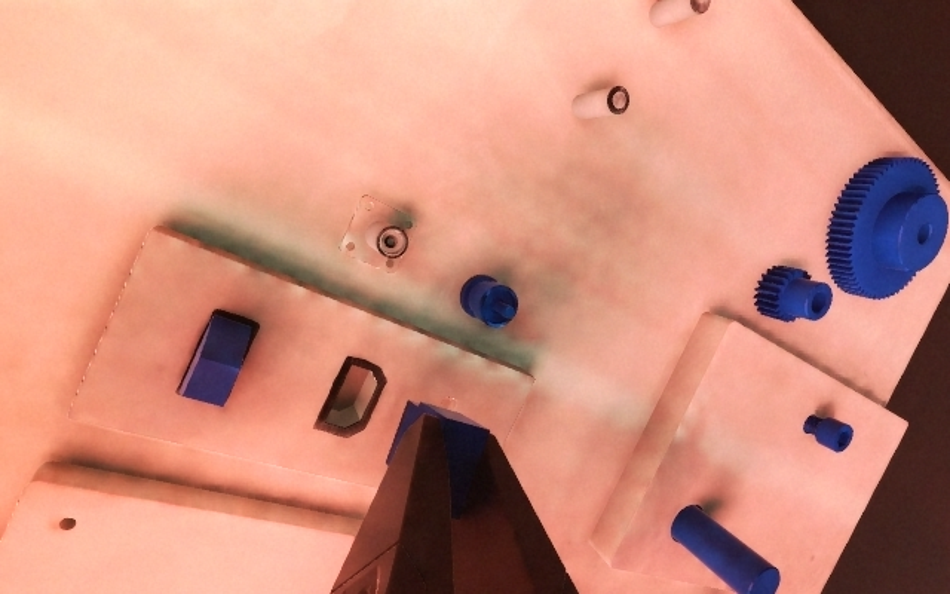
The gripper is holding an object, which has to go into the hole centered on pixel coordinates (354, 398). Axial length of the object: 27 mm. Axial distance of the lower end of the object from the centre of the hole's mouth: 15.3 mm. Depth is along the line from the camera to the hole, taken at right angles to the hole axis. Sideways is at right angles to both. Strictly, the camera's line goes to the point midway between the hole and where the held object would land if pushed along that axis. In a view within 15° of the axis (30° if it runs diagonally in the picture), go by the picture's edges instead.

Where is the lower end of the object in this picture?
(411, 435)
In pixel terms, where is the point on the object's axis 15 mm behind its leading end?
(432, 452)
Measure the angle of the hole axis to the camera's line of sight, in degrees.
26
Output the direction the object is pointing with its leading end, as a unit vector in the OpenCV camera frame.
[-0.46, -0.05, 0.88]
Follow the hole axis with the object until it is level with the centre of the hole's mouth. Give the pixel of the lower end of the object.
(396, 411)
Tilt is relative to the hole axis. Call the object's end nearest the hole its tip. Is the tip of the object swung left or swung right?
It's swung left.
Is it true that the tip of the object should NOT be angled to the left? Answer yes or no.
yes
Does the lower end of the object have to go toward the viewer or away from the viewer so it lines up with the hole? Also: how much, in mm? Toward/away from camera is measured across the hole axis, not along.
10.3 mm toward
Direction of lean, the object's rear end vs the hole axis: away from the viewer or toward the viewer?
toward
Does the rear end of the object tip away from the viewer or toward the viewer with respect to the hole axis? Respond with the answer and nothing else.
toward
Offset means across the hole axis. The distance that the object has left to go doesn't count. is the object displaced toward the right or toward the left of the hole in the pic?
toward the right
